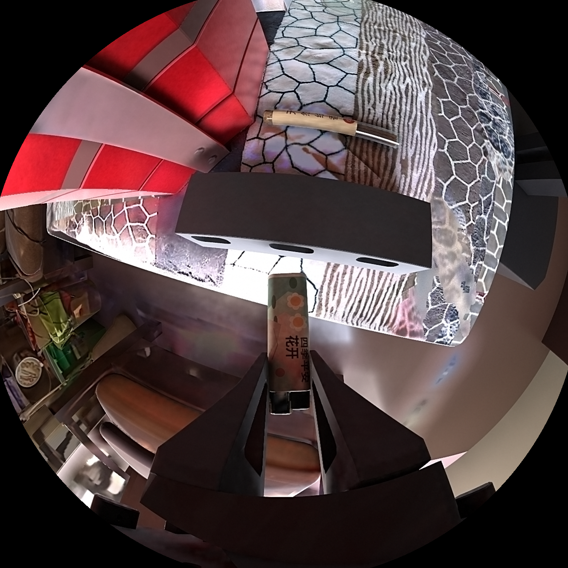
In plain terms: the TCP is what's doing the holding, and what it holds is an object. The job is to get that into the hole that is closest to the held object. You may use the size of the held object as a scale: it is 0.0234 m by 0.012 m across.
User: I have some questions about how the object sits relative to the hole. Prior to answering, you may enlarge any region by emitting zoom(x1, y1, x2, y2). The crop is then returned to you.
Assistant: zoom(170, 190, 400, 420)
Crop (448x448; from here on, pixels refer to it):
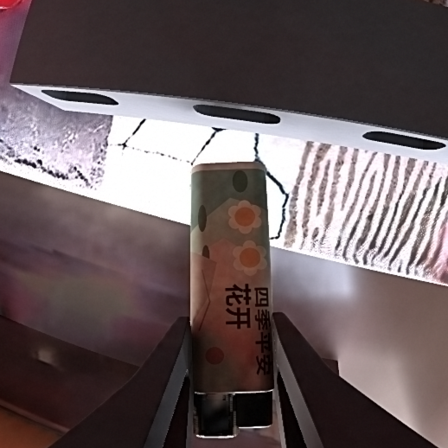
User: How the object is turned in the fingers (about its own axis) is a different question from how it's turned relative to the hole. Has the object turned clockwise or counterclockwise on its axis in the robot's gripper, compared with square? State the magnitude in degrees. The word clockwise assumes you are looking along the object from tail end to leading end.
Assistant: Counterclockwise, 1°
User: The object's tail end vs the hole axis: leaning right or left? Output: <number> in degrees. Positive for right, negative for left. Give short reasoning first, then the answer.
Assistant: Leading end at (228, 168)
50 mm back along its center line: (232, 330)
If it were straight, that would be at (205, 320)
The difference has a component of 26.3 px right
At about 3.27 px/mm, that's 26.3 / 3.27 = 8.0 mm
Its tail end leans asin(8.0 / 50) = 9° that way, so its leading end points left
=> 9
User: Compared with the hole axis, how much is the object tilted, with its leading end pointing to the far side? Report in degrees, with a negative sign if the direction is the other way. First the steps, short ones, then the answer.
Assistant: If it were straight, the object would be seen about 86° from end-on
It's seen about 67° from end-on
Its tail end leans 86 - 67 = 19° to the near side, so its leading end points to the far side
=> 19
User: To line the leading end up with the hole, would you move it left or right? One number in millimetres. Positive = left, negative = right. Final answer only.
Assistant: -0.1
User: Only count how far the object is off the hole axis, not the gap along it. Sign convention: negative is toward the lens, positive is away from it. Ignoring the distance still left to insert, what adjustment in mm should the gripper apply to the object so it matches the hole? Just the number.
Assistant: 2.6
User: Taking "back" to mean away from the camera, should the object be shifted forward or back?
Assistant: back
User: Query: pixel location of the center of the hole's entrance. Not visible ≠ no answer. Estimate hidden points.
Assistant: (236, 114)
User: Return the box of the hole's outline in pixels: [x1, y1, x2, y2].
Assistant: [193, 104, 280, 124]
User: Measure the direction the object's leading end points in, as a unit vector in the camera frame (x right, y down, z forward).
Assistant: [-0.02, -0.93, 0.36]
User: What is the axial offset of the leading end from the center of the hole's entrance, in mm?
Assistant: 18.4 mm
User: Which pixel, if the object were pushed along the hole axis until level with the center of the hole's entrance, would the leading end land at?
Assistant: (236, 112)
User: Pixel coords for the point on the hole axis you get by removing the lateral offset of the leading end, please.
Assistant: (228, 169)
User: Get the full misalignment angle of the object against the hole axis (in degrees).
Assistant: 22°
